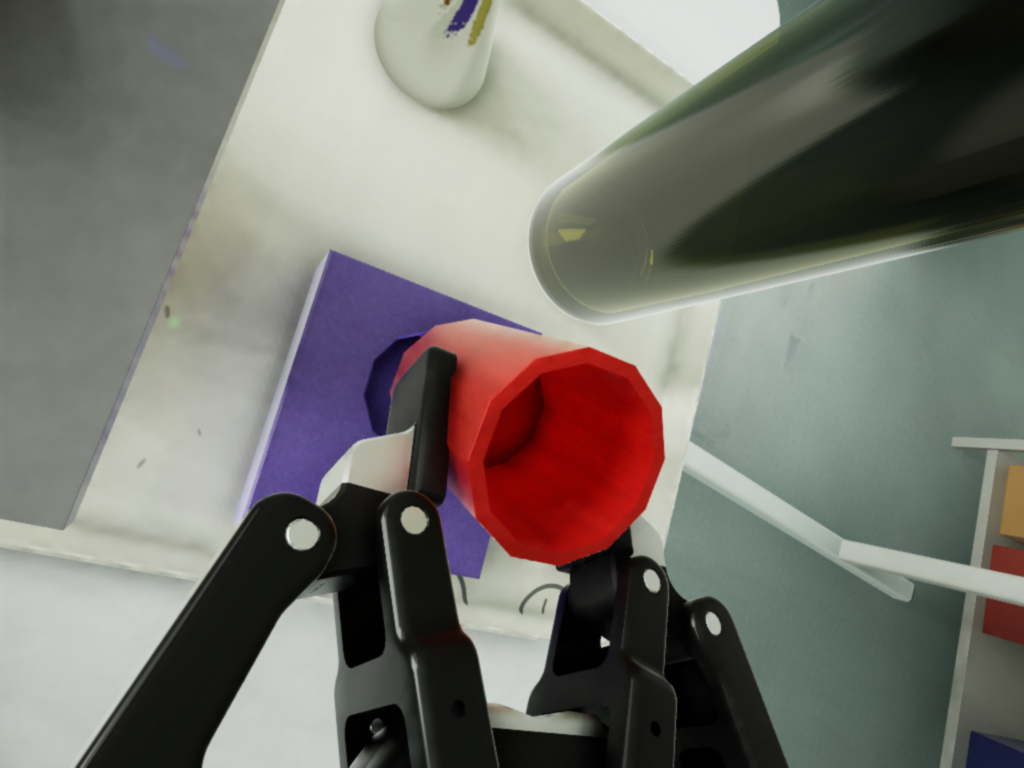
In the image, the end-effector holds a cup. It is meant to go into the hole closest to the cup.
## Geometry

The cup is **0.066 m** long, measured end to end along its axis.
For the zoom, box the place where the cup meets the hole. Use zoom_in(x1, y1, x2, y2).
zoom_in(330, 210, 720, 600)
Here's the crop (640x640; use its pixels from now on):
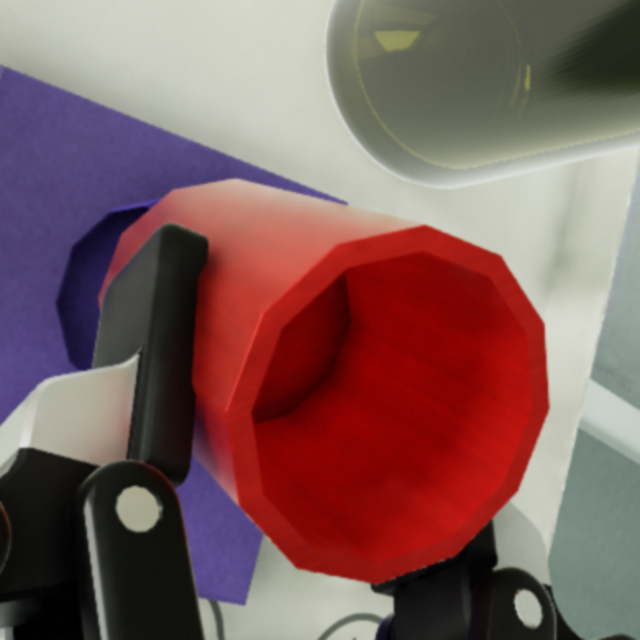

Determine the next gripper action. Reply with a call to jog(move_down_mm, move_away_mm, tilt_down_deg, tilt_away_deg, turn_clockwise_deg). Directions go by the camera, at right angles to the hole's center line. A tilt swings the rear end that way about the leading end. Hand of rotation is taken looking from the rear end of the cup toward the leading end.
jog(0.1, -0.2, -12, 3, 0)

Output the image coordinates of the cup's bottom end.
[221, 302]

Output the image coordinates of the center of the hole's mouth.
[165, 306]

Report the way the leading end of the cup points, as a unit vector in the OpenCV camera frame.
[-0.40, -0.18, 0.90]

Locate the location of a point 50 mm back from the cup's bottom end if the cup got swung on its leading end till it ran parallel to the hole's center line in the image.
[360, 295]

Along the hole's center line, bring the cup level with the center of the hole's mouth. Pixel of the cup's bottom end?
[166, 305]
